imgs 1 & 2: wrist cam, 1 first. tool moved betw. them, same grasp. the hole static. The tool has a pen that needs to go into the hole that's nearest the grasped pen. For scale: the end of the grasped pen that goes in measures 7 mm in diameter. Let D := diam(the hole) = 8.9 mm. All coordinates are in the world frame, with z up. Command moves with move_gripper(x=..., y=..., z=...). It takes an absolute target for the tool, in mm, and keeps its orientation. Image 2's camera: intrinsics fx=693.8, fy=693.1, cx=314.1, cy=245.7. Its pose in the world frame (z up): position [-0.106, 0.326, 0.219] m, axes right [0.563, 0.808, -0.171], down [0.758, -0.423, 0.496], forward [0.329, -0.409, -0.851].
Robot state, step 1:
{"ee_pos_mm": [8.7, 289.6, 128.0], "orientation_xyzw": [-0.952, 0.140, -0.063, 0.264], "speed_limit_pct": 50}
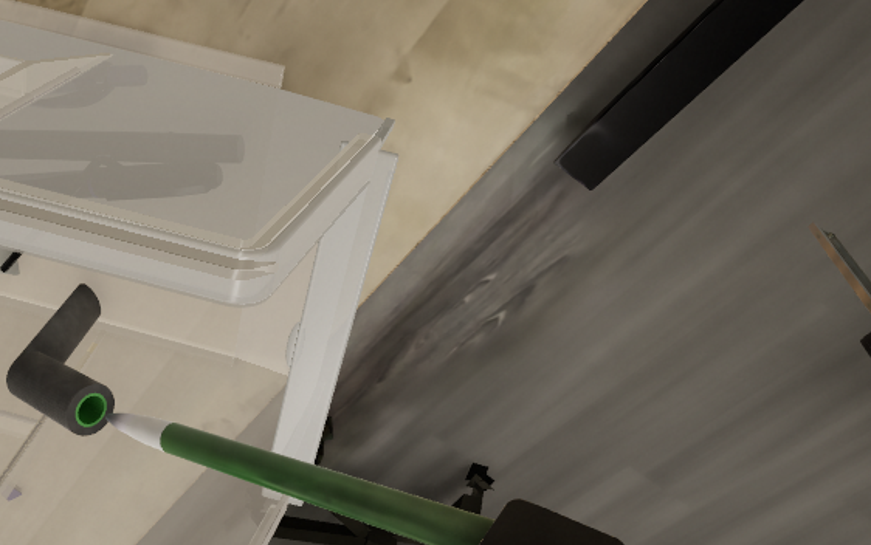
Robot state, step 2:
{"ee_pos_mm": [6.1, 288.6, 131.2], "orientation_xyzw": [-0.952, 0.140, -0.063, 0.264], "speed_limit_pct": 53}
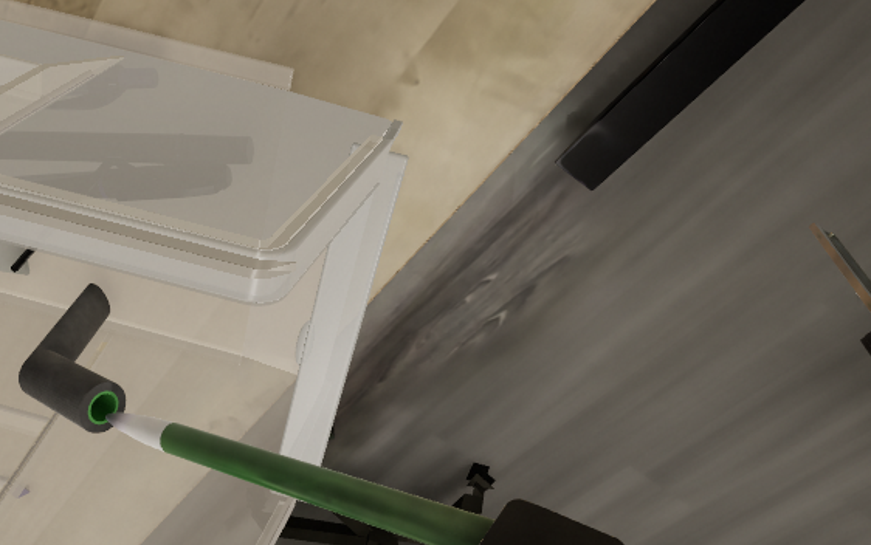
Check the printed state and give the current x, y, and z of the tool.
[6.1, 288.6, 131.2]
